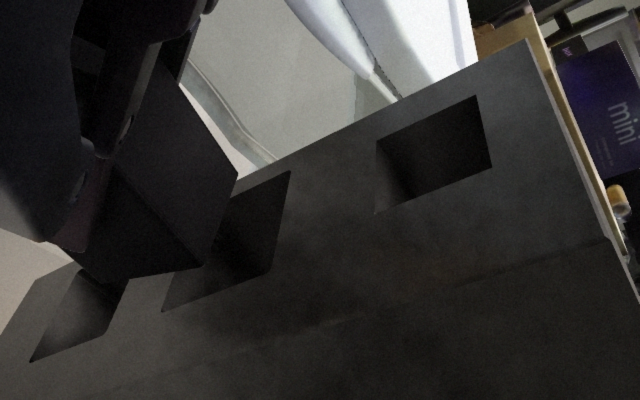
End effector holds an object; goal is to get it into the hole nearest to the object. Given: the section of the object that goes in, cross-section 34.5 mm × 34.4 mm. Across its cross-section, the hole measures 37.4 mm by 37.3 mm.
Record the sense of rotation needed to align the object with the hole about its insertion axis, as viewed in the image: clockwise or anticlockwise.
anticlockwise
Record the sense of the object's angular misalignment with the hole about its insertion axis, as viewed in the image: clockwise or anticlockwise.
clockwise
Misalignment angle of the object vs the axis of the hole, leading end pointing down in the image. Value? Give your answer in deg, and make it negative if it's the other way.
7
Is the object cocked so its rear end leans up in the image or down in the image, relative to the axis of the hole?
up
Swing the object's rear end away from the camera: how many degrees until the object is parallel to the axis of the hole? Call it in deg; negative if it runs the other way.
8
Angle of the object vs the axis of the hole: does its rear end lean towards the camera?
yes
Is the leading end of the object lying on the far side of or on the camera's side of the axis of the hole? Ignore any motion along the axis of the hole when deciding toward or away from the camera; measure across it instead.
far side
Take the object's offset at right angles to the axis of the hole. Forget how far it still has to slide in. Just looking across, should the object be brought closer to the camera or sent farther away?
closer
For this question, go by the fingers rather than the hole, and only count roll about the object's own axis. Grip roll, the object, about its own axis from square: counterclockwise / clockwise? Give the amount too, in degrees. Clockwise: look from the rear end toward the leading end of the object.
counterclockwise, 1 degree
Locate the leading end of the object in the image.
[173, 228]
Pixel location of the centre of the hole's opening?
[227, 238]
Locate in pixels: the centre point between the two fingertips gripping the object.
[86, 162]
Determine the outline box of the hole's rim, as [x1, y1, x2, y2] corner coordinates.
[159, 168, 291, 314]
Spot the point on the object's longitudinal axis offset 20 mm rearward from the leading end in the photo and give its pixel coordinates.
[127, 176]
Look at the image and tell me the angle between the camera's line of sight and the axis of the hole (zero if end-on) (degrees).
62 degrees
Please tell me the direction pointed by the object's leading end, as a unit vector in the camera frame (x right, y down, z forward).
[0.40, 0.68, 0.62]
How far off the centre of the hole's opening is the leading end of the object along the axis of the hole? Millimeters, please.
9.9 mm
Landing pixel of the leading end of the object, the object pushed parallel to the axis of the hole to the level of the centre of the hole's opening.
[198, 249]
